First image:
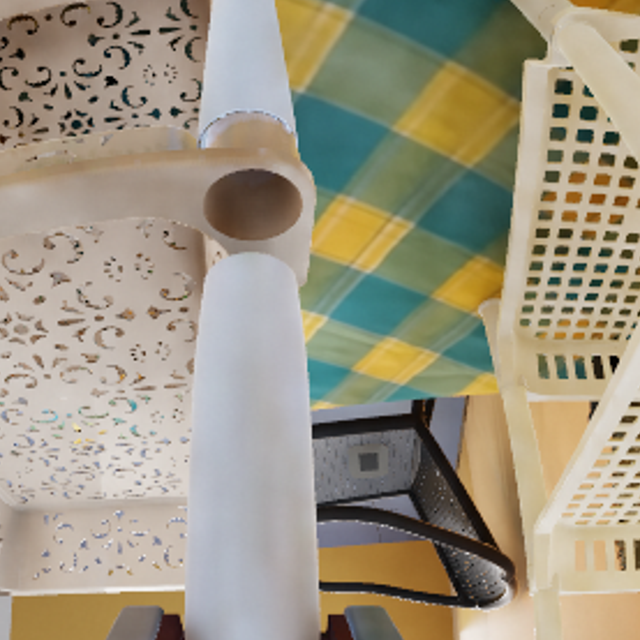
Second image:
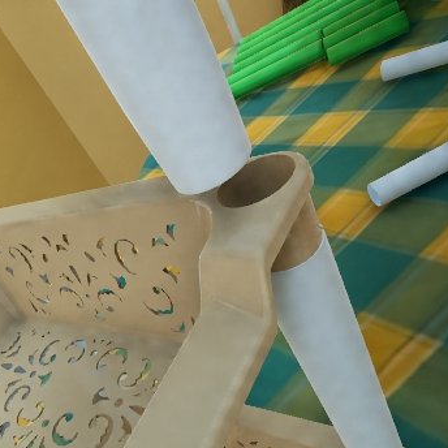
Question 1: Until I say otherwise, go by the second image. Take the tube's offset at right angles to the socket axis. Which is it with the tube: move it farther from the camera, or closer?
Move it farther from the camera, 6.7 mm.
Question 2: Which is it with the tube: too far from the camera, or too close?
Too close to the camera, 6.7 mm.
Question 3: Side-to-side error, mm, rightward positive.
-5.7 mm
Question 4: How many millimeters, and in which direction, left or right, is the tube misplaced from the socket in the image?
5.7 mm, left
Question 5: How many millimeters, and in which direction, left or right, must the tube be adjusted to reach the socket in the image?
5.7 mm, right
